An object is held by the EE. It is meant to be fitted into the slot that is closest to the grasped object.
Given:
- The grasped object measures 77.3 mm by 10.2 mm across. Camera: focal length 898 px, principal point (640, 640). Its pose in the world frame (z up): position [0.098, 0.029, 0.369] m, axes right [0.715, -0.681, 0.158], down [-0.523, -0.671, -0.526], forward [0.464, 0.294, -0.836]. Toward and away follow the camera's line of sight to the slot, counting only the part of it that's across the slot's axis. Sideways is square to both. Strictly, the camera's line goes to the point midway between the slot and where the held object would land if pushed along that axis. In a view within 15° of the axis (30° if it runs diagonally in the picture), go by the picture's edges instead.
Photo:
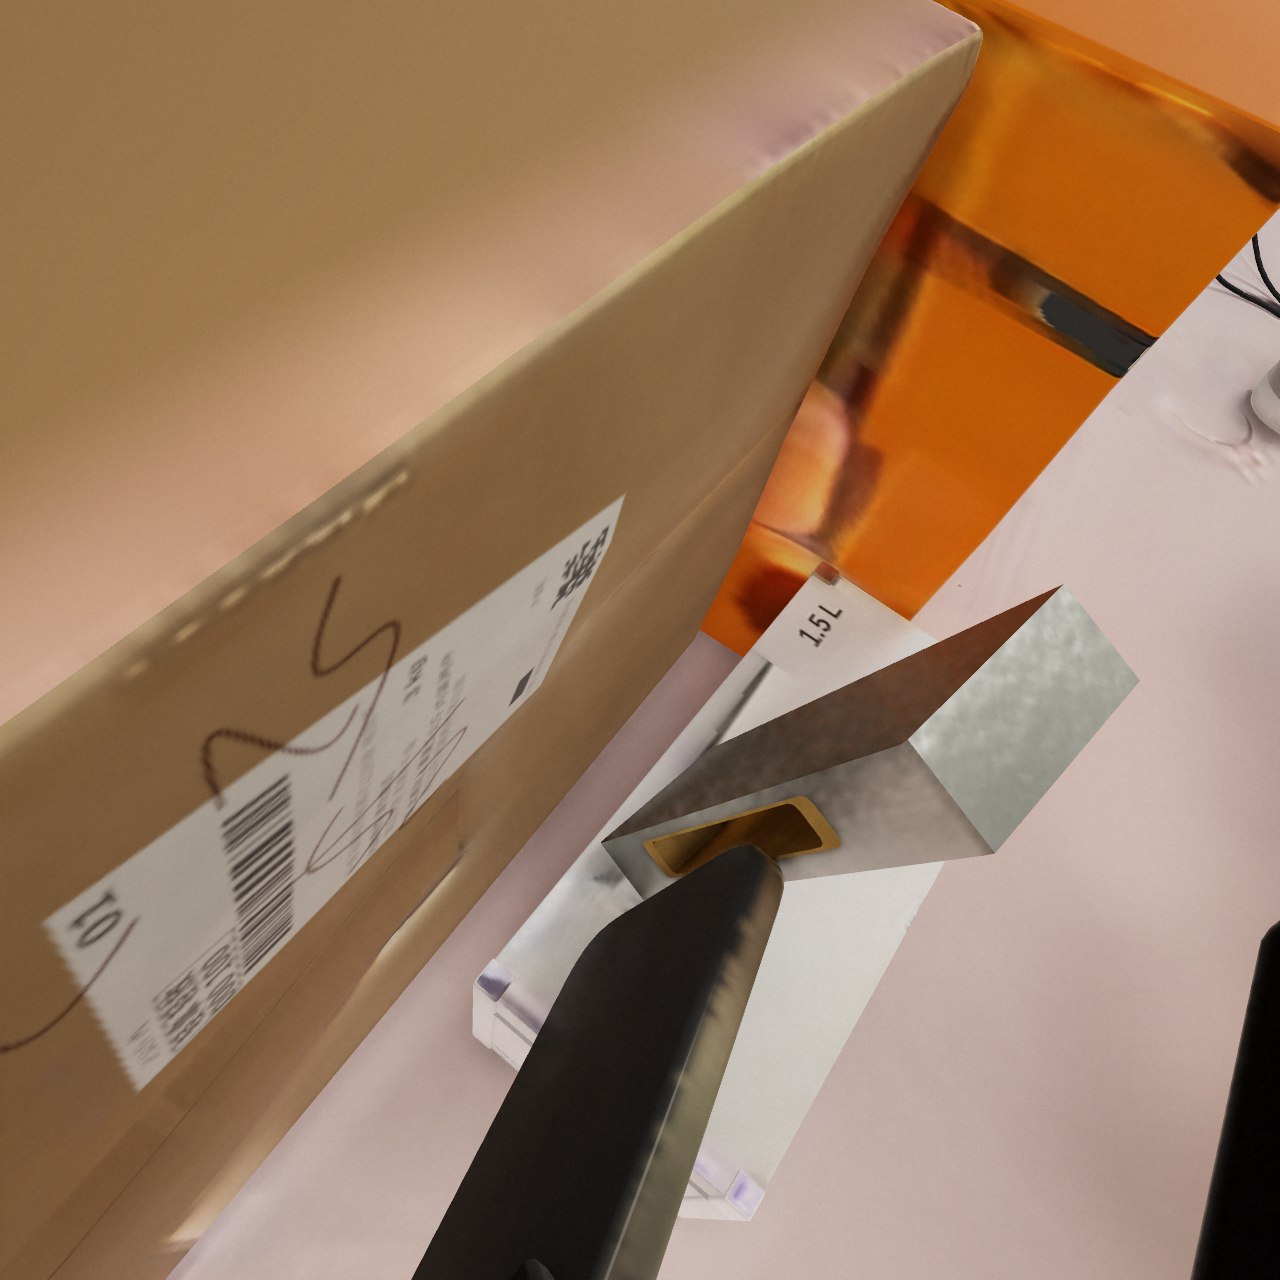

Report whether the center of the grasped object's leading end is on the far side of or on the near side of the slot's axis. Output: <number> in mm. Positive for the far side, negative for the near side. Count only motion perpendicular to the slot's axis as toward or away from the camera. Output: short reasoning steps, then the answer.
Leading end at (683, 894), slot at (724, 844)
Gap along the axis ≈ 10.7 mm
Pushed straight in, it lands at (713, 866)
Its miss has a component of 23.1 px to the far side
Scale that way ≈ 1.6 px/mm
Offset = 23.1 / 1.6 = 14.4 mm
Final answer: 14.4

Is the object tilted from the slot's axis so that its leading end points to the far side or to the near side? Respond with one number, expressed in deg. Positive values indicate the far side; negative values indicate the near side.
18

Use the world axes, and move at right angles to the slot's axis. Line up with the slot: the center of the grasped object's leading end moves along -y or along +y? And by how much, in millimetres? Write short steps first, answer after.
Move toward the bottom of the picture ≈ -2.1 mm, along [0.00, -1.00, -0.08]
Move to the far side ≈ -14.4 mm, along [0.00, 0.08, -1.00]
y: -2.1 × -1.0 + -14.4 × 0.08 = 0.9 mm
Final answer: 0.9 mm +y

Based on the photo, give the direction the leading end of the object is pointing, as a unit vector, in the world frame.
[0.90, 0.34, -0.27]

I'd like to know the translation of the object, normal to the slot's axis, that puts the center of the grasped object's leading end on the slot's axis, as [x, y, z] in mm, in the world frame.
[0.0, 1.0, 14.5]

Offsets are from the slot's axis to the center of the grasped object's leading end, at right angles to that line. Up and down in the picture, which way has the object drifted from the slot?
Down

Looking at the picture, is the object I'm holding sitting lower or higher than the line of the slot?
lower

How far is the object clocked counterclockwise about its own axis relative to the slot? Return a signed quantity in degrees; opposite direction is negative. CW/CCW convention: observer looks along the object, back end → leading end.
1

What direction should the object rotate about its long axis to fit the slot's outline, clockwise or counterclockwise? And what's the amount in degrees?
1° clockwise

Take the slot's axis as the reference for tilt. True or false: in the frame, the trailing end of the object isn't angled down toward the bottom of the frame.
False

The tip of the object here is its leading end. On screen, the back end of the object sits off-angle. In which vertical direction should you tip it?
Up
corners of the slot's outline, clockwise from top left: (650, 842), (792, 801), (826, 846), (674, 874)
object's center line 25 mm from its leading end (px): (646, 980)
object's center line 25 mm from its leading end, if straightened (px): (609, 965)
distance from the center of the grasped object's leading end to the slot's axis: 14.5 mm
